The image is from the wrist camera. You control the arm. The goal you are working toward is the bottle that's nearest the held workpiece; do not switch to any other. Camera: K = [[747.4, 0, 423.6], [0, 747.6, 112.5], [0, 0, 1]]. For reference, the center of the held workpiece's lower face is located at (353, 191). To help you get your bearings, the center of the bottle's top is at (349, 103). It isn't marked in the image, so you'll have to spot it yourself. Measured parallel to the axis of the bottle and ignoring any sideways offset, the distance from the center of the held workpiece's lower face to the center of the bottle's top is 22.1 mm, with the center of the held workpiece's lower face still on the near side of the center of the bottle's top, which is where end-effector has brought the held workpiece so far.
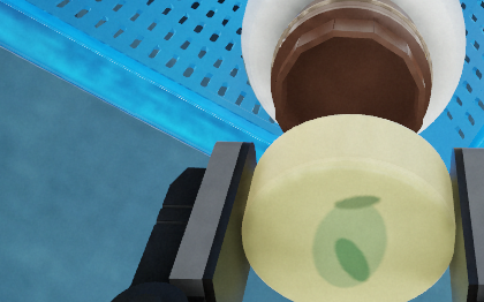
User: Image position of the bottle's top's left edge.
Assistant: (272, 99)
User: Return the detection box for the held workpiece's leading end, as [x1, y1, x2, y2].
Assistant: [252, 111, 451, 260]
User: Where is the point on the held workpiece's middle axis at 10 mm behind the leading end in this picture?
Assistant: (350, 226)
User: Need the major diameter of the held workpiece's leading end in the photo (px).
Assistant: 198
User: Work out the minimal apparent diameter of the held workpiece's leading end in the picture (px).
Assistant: 149
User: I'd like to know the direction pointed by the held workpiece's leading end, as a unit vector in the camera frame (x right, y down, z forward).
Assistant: [-0.04, -0.58, 0.81]
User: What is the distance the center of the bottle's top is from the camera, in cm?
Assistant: 16.8 cm
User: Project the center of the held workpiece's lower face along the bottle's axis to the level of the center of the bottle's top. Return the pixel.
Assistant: (355, 148)
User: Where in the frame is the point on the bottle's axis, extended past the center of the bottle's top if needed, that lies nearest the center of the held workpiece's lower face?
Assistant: (347, 141)
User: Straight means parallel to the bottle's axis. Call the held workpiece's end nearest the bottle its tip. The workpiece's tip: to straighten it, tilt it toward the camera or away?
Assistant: Away, by 16°.
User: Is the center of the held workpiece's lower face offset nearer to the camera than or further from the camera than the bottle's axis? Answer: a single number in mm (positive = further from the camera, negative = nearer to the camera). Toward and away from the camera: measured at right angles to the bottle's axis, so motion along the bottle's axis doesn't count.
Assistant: 10.7
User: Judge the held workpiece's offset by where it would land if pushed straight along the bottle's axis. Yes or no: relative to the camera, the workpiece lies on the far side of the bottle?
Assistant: Yes
